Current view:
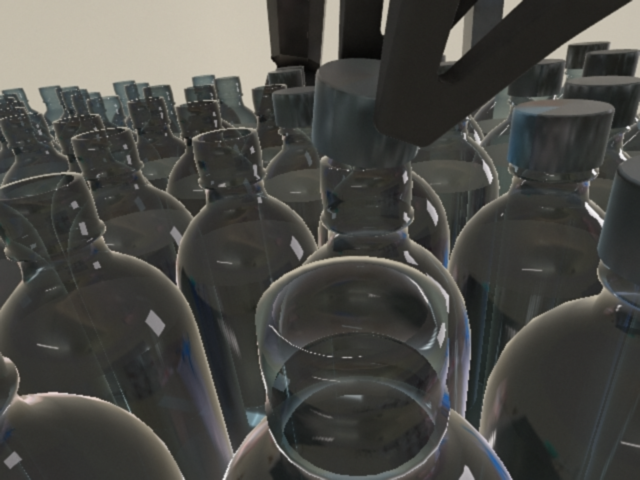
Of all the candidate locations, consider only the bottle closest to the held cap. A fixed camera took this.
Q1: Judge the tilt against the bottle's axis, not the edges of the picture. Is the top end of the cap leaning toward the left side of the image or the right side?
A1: Right side
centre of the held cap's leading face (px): (364, 141)
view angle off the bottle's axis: 74 degrees
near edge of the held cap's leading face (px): (363, 167)
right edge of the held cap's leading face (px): (417, 146)
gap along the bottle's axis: 5 mm

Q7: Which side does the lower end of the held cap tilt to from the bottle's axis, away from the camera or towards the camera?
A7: away

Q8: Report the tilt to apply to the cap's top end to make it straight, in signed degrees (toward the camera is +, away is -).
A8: -12°
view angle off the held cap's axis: 65 degrees
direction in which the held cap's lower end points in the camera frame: [-0.08, 0.77, 0.63]
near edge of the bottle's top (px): (365, 172)
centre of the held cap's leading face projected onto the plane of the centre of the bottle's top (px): (365, 158)
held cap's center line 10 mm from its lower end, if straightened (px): (362, 102)
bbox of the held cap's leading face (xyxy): [311, 119, 417, 168]
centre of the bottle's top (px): (364, 158)
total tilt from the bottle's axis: 16 degrees
